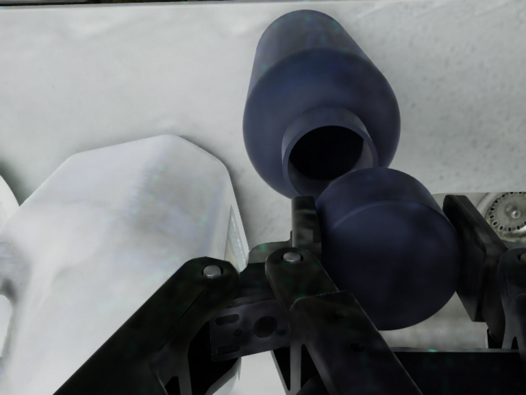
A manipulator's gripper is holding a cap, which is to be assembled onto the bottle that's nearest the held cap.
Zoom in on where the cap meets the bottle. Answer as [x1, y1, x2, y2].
[220, 110, 470, 360]
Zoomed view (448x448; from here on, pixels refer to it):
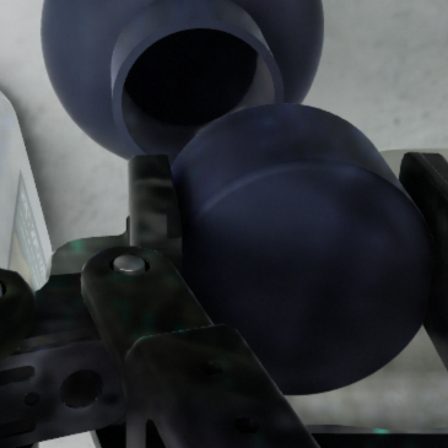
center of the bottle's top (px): [197, 101]
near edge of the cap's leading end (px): [243, 106]
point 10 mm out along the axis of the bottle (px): [202, 119]
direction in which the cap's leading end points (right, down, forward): [0.03, -0.38, 0.92]
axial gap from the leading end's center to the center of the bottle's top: 35.0 mm
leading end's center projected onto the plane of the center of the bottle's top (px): [247, 134]
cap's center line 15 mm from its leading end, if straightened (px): [288, 252]
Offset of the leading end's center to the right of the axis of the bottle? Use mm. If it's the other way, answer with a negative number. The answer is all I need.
8.1
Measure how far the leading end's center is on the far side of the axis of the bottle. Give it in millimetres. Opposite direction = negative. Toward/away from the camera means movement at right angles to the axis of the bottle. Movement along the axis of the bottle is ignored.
10.6
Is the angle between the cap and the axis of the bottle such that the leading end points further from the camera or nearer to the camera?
further
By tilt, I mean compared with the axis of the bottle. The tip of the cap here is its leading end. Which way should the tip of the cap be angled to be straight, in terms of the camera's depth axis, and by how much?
Toward the camera, 2.3°
